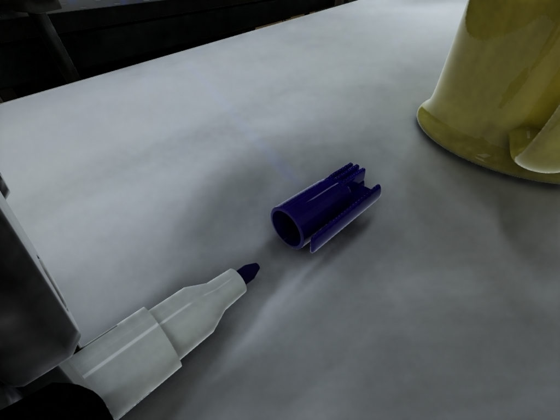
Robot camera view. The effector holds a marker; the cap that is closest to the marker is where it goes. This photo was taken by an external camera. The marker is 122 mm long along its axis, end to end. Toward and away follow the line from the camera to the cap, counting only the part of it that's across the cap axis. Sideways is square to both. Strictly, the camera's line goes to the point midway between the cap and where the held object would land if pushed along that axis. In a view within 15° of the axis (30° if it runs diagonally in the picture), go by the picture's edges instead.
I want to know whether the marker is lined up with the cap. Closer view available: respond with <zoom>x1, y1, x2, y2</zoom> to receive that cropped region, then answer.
<zoom>190, 150, 420, 380</zoom>
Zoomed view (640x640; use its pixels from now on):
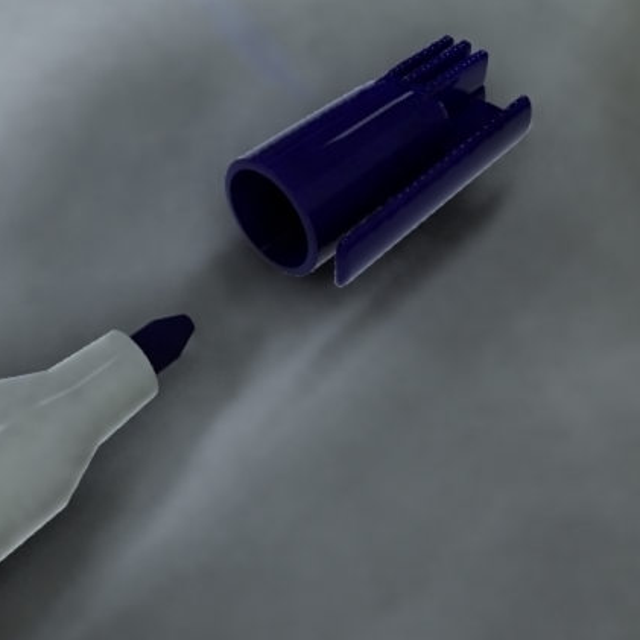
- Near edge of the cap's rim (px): (290,201)
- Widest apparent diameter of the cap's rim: 113 px
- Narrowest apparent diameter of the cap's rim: 55 px
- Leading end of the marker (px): (191,319)

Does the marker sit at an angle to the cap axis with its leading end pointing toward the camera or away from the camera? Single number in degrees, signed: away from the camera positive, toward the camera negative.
6
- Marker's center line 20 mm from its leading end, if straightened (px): (12,448)
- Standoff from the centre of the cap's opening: 16.7 mm

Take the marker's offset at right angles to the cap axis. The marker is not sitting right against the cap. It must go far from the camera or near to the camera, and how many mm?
Far from the camera, by 5.8 mm.
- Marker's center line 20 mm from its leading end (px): (17,448)
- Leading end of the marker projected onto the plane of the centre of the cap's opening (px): (309,235)
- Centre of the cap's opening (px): (267,219)
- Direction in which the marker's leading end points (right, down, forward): [0.69, -0.43, 0.59]
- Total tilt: 6°
